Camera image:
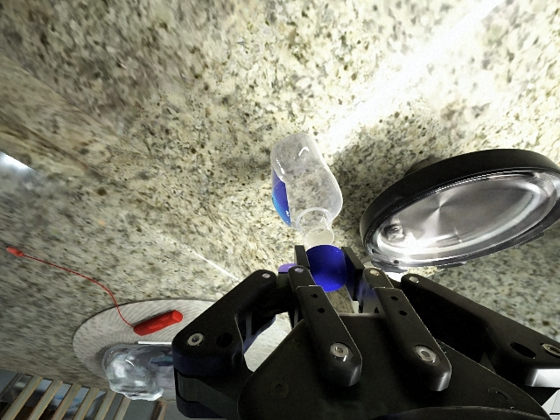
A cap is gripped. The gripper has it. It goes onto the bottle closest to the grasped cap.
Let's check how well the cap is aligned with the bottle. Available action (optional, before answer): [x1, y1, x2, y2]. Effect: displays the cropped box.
[260, 210, 360, 310]
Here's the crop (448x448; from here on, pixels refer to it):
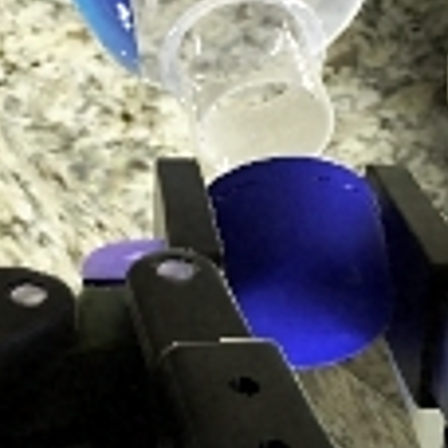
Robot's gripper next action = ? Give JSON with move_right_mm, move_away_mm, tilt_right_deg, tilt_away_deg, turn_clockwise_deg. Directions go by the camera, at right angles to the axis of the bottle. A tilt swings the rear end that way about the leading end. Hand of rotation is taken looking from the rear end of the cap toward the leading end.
{"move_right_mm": 0.7, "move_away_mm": -2.1, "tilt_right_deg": 6, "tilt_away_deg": -4, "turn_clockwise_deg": 0}
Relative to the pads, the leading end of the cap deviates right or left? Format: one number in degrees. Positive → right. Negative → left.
0
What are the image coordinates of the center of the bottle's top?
(263, 130)
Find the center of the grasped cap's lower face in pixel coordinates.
(283, 215)
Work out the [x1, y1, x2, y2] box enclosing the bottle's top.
[192, 75, 334, 180]
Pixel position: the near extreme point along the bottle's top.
(248, 77)
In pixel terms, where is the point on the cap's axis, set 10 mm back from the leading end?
(290, 268)
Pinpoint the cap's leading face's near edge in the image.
(265, 157)
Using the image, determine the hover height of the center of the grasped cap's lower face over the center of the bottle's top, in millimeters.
18 mm
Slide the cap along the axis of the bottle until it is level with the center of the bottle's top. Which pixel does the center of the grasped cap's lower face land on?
(261, 139)
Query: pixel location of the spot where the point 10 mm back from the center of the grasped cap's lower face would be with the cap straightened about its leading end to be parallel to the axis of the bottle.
(296, 264)
